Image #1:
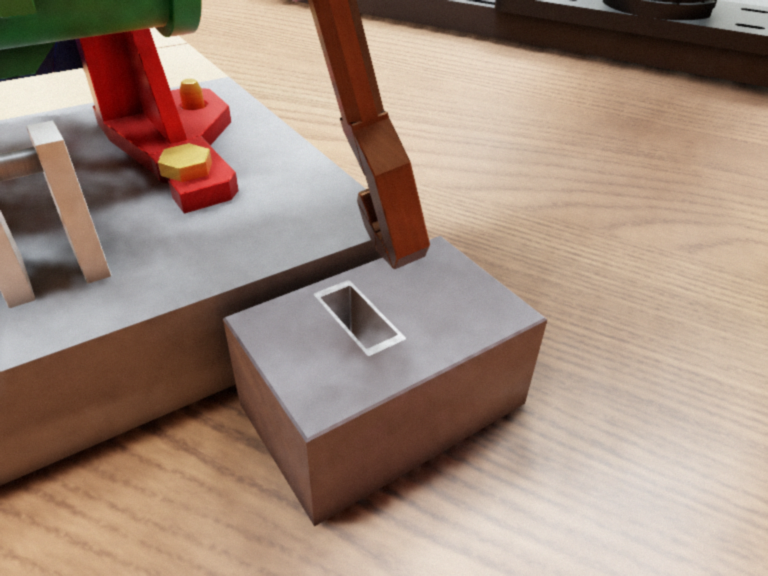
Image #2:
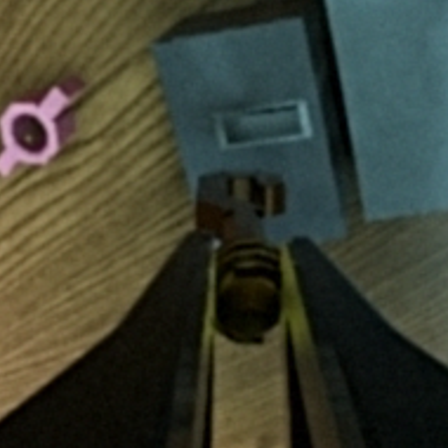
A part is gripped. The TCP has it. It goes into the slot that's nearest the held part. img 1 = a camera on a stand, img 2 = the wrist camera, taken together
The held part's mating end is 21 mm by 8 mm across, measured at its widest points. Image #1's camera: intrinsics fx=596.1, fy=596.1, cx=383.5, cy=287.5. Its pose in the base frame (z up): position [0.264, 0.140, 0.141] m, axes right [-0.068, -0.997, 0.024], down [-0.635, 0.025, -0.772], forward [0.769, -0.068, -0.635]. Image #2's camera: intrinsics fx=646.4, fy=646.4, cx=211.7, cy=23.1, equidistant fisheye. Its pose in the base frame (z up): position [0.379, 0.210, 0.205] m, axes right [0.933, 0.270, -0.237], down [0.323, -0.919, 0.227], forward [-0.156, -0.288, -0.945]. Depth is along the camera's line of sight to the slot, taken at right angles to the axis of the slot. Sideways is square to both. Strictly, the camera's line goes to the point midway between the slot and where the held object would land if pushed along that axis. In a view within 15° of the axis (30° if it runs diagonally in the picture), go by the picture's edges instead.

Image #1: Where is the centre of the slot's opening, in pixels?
x=357, y=315
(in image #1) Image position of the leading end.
x=400, y=254
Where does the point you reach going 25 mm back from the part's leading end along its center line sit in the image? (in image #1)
x=373, y=151
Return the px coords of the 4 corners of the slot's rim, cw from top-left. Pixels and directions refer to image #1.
x=320, y=297, x=350, y=285, x=398, y=334, x=366, y=349
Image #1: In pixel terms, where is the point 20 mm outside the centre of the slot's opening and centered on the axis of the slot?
x=357, y=249
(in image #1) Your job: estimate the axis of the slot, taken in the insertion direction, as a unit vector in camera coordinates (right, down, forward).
[-0.02, 0.77, 0.64]
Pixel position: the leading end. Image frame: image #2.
x=240, y=185
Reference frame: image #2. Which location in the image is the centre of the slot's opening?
x=261, y=125
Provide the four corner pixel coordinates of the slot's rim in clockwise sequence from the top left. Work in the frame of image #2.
x=220, y=115, x=297, y=104, x=304, y=134, x=227, y=145
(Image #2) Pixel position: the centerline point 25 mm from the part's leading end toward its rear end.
x=242, y=216
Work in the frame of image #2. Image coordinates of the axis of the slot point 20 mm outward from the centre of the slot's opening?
x=248, y=155
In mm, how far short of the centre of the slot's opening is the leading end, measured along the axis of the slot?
17.9 mm
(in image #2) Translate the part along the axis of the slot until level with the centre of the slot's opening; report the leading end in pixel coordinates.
x=253, y=156
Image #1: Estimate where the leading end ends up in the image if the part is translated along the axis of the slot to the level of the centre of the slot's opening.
x=397, y=312
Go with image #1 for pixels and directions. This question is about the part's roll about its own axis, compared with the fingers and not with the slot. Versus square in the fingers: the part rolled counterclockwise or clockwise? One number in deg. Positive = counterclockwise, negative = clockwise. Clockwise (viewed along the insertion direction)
0
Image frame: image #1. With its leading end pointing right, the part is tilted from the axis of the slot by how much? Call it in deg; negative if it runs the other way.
15
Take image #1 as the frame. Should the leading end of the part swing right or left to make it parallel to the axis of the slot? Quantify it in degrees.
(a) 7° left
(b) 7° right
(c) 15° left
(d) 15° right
c
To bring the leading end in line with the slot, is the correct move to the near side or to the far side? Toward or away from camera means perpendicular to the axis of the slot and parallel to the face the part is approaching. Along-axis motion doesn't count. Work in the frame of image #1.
Near side
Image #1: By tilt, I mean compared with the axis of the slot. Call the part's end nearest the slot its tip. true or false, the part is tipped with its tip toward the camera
true
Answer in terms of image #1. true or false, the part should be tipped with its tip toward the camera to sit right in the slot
false
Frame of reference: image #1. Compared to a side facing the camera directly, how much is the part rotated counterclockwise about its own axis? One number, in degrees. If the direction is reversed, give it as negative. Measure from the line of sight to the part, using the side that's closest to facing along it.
16
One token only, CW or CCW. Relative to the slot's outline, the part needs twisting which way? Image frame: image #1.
CCW
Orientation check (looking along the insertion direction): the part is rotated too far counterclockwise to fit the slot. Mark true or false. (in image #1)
False
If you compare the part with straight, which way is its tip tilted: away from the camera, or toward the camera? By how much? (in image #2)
Away from the camera, 16 degrees
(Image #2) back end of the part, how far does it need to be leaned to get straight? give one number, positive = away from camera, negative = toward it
+16°
